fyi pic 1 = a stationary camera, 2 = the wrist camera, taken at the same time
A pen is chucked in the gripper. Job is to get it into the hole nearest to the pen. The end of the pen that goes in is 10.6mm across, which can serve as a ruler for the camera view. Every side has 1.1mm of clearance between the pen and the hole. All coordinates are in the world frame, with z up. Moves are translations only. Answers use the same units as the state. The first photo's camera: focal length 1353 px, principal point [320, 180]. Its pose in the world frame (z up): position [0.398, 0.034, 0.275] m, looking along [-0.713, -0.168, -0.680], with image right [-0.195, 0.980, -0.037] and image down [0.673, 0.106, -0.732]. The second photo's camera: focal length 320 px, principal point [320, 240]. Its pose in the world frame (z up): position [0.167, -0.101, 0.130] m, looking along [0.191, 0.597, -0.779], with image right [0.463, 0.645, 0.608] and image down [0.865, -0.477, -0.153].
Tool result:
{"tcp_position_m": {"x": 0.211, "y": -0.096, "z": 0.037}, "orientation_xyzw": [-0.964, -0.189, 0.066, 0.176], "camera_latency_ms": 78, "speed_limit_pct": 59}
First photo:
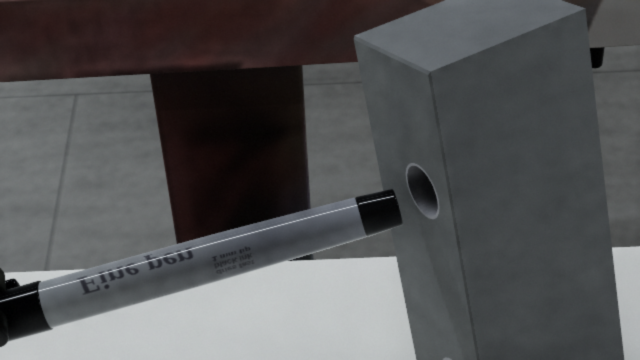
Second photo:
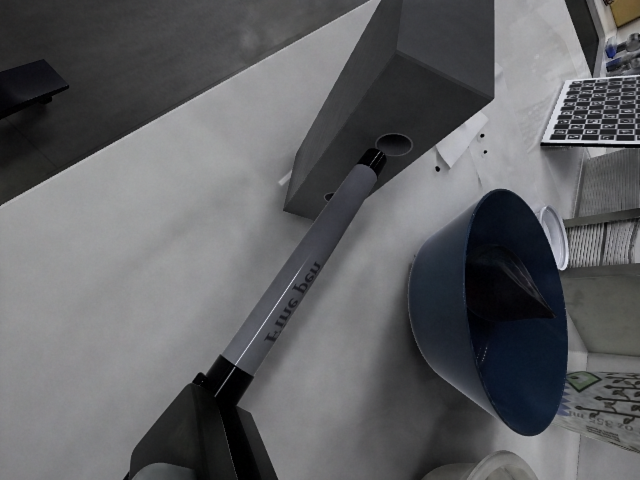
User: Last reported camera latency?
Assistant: 78 ms
